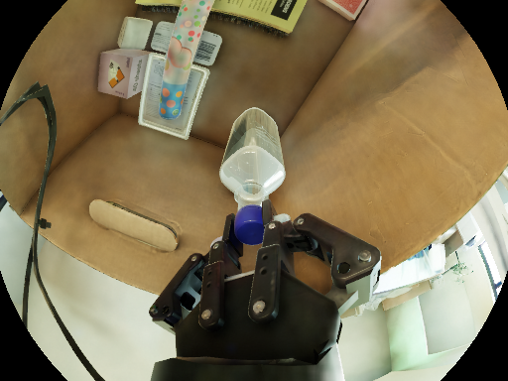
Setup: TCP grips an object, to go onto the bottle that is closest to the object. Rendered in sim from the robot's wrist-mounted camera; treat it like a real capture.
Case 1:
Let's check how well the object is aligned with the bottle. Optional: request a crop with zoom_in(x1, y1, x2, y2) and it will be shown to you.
zoom_in(200, 170, 300, 270)
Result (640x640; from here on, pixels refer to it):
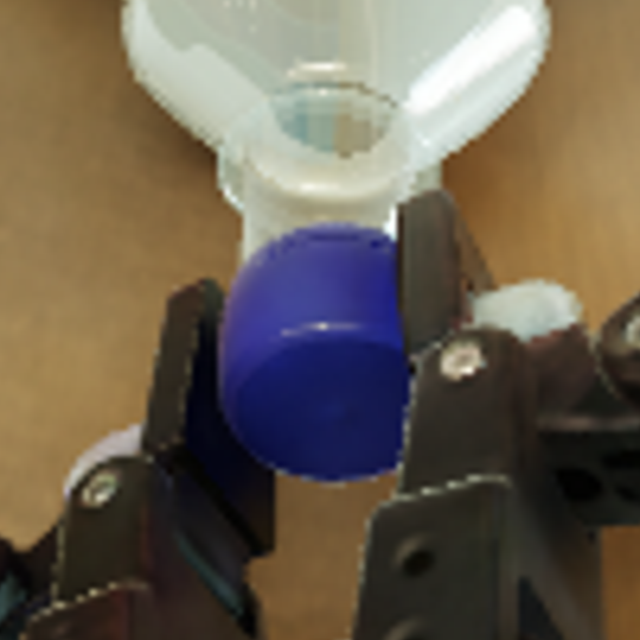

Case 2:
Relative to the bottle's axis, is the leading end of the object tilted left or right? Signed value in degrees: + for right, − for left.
-3

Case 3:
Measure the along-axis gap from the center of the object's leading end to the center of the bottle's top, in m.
0.0062

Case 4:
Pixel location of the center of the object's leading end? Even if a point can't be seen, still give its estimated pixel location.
(333, 301)

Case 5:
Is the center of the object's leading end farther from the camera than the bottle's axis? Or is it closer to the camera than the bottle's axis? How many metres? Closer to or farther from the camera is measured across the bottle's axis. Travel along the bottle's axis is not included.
0.0001 m farther

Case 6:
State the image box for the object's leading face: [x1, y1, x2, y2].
[228, 218, 437, 376]

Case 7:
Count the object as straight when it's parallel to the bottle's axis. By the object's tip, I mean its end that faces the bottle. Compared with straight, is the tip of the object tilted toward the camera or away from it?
The tip is tilted 13° away from the camera.

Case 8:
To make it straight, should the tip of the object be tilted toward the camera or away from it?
The tip should be tilted 13° toward the camera.

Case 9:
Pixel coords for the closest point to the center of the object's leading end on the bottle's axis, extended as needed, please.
(320, 301)

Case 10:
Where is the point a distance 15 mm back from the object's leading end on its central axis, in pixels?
(336, 376)

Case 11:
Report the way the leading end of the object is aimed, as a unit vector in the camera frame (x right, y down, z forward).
[-0.04, -0.53, 0.85]

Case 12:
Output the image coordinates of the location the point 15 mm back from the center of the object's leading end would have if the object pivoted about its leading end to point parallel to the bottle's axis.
(329, 393)

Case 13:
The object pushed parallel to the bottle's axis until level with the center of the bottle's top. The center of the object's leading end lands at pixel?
(334, 266)

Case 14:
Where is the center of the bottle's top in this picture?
(322, 266)

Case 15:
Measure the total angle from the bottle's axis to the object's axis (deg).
13
